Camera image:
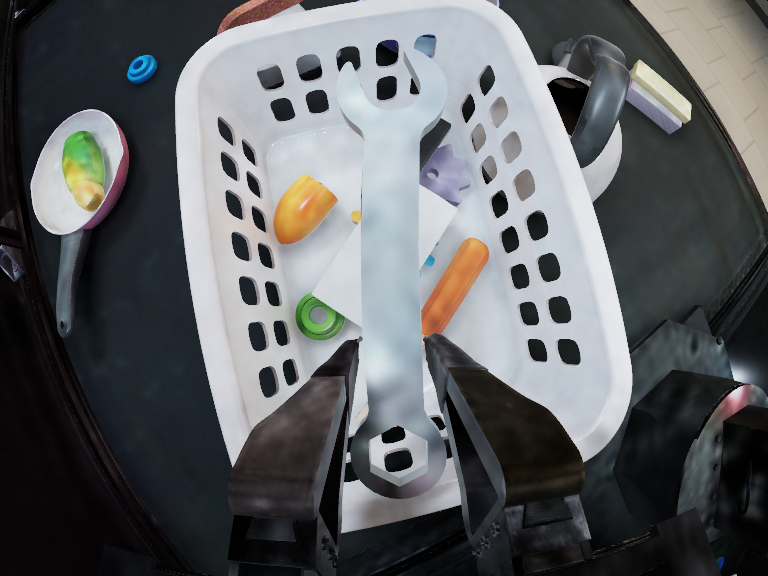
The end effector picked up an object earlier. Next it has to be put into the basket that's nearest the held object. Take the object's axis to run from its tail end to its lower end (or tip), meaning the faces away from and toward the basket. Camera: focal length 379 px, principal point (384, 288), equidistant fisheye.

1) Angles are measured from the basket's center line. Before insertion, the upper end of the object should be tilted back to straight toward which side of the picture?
Right

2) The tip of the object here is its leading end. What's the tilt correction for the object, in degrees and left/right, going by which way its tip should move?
4° left

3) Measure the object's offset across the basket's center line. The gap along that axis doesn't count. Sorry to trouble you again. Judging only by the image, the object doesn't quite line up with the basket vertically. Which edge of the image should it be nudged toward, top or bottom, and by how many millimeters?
Top, 25 mm

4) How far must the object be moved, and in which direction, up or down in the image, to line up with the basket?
25 mm up

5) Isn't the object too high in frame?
No

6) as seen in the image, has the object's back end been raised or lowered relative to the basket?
it's been lowered.

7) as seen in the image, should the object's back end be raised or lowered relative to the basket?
it should be raised.

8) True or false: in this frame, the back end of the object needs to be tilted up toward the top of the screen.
True
